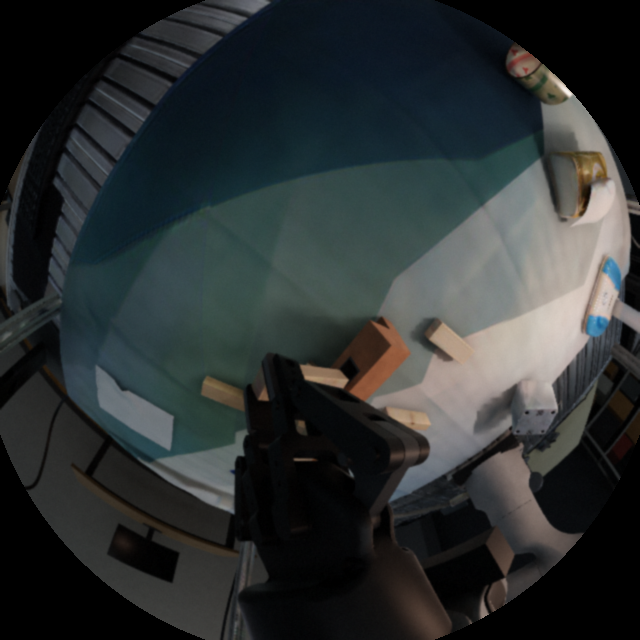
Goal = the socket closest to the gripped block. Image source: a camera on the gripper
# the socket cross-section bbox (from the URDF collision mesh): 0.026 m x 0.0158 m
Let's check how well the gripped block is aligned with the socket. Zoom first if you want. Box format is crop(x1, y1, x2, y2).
crop(220, 330, 390, 500)
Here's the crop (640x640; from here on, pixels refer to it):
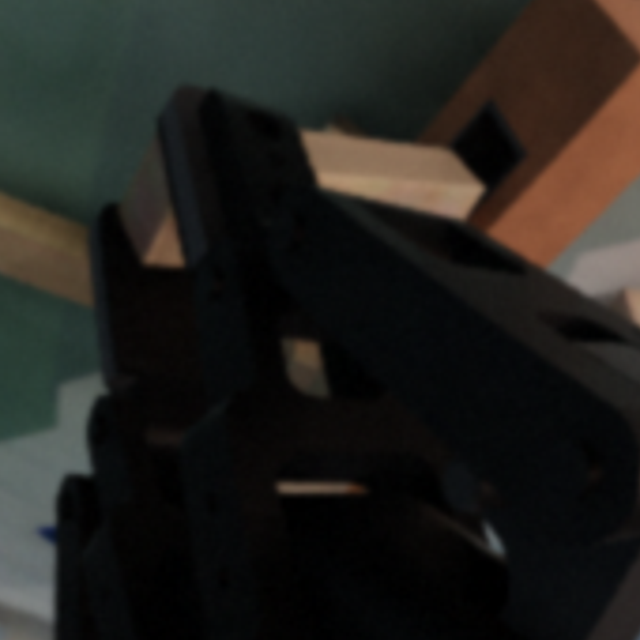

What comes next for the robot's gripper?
Tilt the gripped block's rear end 3° up in the image and 4° away from the camera, pivoting on its leading end. Turn it 9° clockwise, as seen from its rear end. Shift the gripped block 10 mm up in the image and 3 mm towards the camera. Then slide it straight in.

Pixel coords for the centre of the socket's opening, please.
(468, 170)

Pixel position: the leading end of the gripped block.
(440, 209)

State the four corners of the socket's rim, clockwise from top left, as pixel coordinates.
(487, 107), (518, 156), (449, 232), (422, 182)

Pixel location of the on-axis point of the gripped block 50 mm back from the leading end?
(266, 198)

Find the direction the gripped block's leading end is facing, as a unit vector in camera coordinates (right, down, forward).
[0.71, 0.23, 0.66]

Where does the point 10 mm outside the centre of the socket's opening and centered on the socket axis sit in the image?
(438, 165)

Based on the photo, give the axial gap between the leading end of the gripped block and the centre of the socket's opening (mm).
4 mm

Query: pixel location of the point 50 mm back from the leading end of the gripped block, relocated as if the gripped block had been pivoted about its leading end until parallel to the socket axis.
(259, 182)

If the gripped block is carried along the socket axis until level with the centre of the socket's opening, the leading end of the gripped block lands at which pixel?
(453, 211)

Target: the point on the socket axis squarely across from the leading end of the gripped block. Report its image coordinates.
(456, 168)
